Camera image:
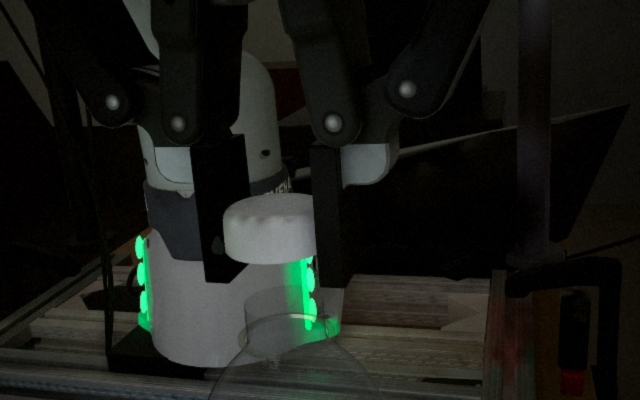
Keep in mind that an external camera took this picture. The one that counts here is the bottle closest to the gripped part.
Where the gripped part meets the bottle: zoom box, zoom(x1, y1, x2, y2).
zoom(210, 190, 380, 360)
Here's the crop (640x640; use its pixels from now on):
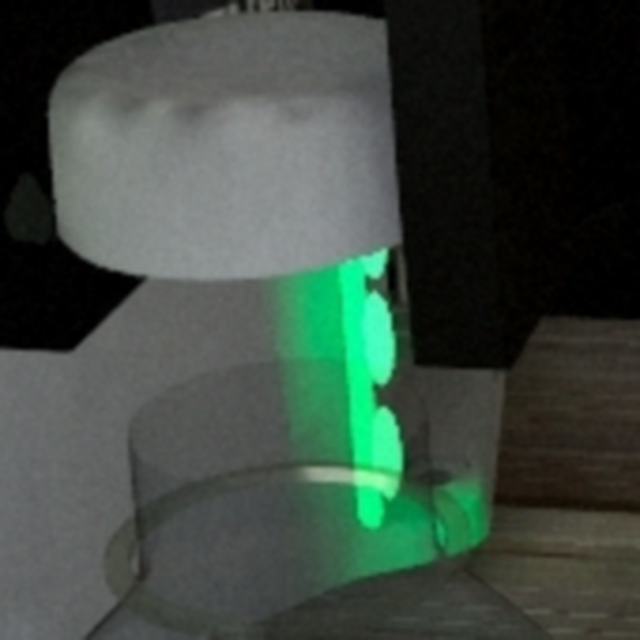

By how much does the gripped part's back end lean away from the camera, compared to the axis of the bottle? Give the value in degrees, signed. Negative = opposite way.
0.7

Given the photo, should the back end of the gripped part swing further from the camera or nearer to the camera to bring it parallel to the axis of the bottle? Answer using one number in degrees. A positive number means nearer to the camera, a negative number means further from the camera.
0.7

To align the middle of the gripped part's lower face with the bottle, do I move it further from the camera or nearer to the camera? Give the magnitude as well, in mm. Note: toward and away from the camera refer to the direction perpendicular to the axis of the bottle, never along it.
1.9 mm further

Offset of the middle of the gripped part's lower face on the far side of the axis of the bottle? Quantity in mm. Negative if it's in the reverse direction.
-1.9
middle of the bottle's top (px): [277, 417]
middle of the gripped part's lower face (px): [255, 211]
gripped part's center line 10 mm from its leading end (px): [243, 78]
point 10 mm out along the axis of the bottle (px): [266, 292]
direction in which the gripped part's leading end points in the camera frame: [0.07, 0.96, 0.26]
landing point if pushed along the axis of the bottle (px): [275, 428]
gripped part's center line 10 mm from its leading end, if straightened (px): [244, 79]
